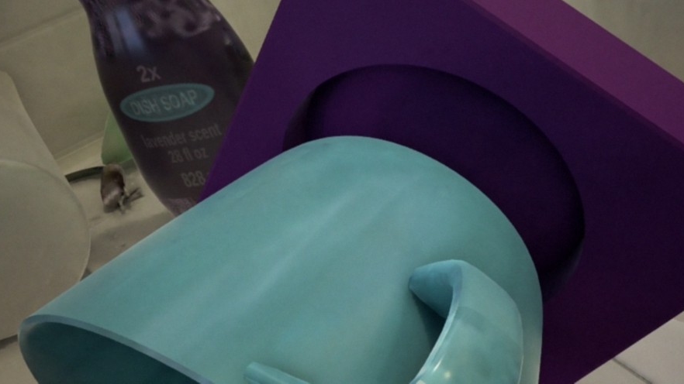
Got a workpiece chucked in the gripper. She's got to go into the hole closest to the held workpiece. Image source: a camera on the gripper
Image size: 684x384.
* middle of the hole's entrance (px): (422, 207)
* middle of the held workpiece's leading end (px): (406, 243)
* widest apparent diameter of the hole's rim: 323 px
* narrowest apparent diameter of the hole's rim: 232 px
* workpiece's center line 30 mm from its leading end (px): (339, 346)
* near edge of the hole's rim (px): (488, 89)
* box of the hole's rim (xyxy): [282, 64, 583, 321]
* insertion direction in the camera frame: [0.39, -0.56, 0.73]
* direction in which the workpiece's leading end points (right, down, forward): [0.48, -0.63, 0.61]
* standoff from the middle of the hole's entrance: 17 mm
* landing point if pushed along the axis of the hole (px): (430, 200)
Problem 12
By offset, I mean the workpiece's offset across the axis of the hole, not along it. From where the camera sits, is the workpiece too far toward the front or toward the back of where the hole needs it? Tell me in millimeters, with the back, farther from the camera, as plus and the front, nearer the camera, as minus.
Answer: -3 mm
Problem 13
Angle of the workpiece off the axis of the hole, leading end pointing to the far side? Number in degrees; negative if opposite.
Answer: -9.0
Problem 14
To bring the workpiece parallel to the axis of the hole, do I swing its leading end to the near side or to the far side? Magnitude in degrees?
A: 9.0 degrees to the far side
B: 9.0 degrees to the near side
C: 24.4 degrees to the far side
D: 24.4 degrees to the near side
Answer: A
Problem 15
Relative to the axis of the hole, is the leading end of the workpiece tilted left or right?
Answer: right
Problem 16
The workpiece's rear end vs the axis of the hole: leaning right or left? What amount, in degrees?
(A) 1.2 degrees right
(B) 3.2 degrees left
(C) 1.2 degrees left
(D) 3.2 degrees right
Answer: B
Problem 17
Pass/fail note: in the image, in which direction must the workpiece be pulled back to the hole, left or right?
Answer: Left
